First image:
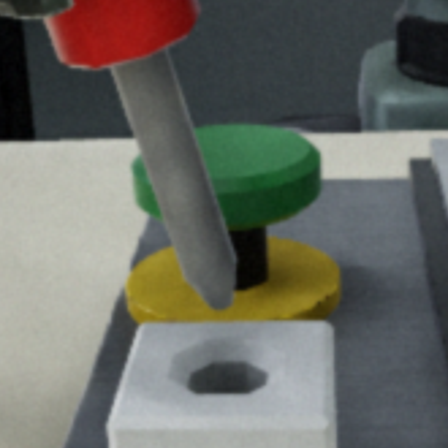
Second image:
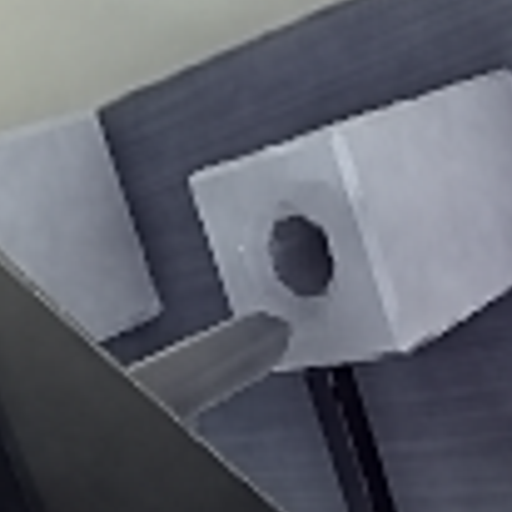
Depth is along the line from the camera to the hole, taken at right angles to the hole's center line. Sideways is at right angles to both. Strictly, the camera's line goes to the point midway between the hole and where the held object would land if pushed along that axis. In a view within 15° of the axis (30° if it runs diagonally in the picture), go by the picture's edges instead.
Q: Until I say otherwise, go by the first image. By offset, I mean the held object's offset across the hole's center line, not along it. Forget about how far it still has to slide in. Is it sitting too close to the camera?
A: No

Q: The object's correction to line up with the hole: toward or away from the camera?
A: Toward

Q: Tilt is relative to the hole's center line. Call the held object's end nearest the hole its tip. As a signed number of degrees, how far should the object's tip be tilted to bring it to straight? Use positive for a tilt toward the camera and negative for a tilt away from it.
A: +1.7°

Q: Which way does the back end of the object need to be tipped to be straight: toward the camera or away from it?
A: The back end needs to be tipped away from the camera.

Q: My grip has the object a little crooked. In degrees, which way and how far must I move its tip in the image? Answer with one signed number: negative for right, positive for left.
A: 13.8°
